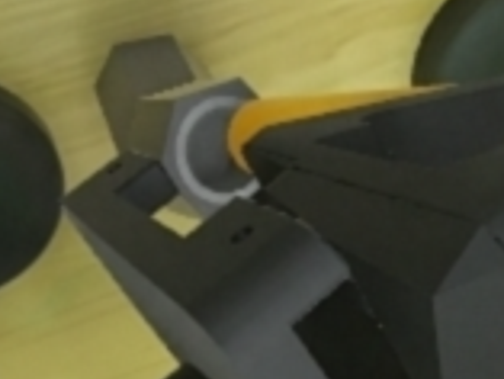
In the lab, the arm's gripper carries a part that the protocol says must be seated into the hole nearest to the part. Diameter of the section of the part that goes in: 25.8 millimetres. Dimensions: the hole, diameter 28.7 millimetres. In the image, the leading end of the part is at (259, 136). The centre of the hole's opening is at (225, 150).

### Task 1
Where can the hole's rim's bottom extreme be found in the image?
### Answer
(222, 193)
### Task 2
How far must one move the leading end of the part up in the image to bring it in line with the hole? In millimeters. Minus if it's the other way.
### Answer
-5.3
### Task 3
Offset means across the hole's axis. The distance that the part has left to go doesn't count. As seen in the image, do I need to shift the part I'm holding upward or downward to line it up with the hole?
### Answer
downward
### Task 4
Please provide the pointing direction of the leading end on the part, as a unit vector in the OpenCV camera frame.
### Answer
[-0.53, -0.02, 0.85]
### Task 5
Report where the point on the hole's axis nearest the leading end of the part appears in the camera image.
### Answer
(240, 151)
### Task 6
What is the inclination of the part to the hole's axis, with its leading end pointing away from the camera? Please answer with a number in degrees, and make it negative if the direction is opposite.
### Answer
0
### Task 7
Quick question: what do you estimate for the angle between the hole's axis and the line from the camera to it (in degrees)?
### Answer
25°
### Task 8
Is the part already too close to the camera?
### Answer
No
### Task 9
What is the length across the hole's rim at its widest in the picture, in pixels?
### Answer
87 px
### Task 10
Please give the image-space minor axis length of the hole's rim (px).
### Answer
79 px
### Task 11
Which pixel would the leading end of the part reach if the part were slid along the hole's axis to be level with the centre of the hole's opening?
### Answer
(244, 135)
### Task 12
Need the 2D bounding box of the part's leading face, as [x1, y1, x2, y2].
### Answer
[226, 99, 291, 173]
